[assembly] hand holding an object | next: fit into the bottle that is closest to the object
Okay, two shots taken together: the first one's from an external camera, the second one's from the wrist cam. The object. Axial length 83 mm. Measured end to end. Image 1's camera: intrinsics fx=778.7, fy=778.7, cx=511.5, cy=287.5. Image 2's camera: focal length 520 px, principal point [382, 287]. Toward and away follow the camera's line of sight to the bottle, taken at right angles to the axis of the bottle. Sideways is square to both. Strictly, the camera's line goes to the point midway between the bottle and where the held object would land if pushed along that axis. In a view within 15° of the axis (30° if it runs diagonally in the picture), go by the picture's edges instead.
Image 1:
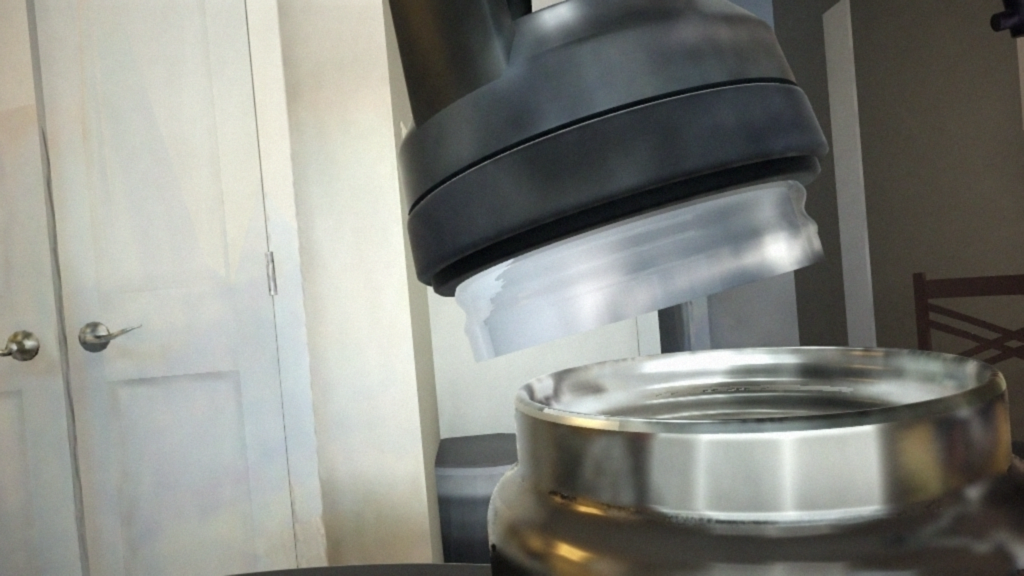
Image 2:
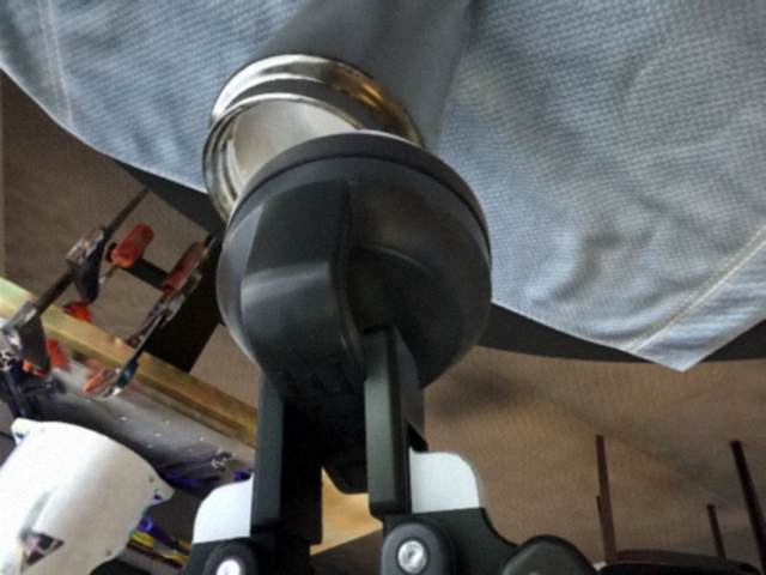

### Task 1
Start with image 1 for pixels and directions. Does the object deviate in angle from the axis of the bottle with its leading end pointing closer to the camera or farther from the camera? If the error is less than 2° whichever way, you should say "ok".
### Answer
Closer
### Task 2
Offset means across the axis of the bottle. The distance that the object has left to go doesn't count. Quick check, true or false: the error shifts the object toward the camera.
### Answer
False
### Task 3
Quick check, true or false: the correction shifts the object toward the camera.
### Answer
True
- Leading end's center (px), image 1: [644, 314]
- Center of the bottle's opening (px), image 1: [737, 374]
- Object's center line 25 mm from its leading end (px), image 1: [606, 190]
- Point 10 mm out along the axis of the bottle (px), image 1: [732, 313]
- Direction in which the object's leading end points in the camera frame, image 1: [0.29, 0.96, -0.07]
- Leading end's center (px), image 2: [362, 227]
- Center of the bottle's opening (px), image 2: [301, 197]
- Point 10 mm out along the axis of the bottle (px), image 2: [292, 213]
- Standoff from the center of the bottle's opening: 10 mm
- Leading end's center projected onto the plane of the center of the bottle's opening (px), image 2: [368, 210]
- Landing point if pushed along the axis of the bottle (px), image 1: [648, 364]
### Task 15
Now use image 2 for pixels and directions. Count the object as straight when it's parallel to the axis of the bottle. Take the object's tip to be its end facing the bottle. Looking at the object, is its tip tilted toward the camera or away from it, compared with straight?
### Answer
away
